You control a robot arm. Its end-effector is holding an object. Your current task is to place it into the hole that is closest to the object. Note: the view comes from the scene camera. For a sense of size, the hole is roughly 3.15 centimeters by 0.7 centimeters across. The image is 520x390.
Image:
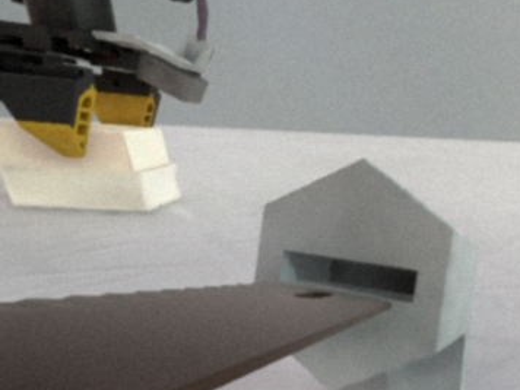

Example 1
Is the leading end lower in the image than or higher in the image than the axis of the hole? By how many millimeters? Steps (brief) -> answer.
Leading end at (334, 294), hole at (346, 275)
Gap along the axis ≈ 3.1 mm
Pushed straight in, it lands at (341, 294)
Its miss has a component of 18.2 px down in the image
Scale that way ≈ 4.57 px/mm
Offset = 18.2 / 4.57 = 4.0 mm
Final answer: lower, 4.0 mm
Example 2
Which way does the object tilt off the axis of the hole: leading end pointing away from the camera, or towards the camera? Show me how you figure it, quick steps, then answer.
If it were straight, the object would be seen about 28° from end-on
It's seen about 21° from end-on
Its rear end leans 28 - 21 = 7° towards the camera, so its leading end points away from the camera
Final answer: away
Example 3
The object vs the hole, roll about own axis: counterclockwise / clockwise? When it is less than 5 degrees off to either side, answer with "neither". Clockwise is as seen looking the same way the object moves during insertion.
neither
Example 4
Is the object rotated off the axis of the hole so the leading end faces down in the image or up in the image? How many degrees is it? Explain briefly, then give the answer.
Leading end at (334, 294)
50 mm back along its center line: (127, 333)
If it were straight, that would be at (59, 309)
The difference has a component of 23.7 px down in the image
At about 11.26 px/mm, that's 23.7 / 11.26 = 2.1 mm
Its rear end leans asin(2.1 / 50) = 2° that way, so its leading end points up in the image
Final answer: up, 2 degrees
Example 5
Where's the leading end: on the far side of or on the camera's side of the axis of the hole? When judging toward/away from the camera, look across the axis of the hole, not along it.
far side
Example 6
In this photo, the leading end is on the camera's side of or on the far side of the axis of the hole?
far side
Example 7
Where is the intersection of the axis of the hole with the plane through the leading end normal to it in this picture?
(339, 275)
